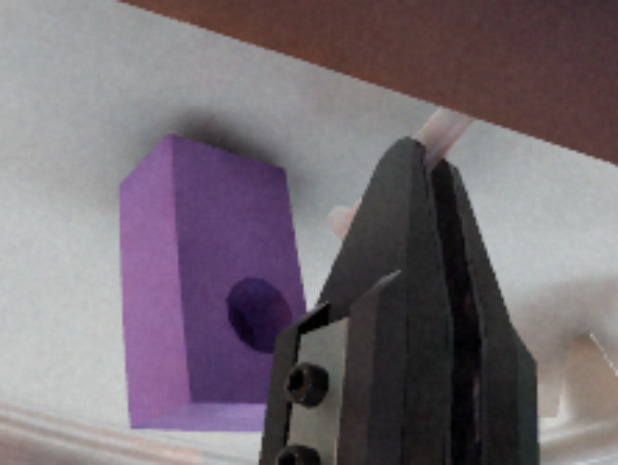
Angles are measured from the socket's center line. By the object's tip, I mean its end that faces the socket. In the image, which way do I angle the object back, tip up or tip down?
Tip up
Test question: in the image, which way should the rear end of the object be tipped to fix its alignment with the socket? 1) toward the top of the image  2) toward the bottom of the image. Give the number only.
2
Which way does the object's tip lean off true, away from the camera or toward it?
Toward
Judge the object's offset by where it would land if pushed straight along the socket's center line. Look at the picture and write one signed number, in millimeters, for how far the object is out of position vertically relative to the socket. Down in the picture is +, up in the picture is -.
-4.0 mm
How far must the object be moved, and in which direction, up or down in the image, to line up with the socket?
4.0 mm down
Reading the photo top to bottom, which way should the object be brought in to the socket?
Toward the bottom
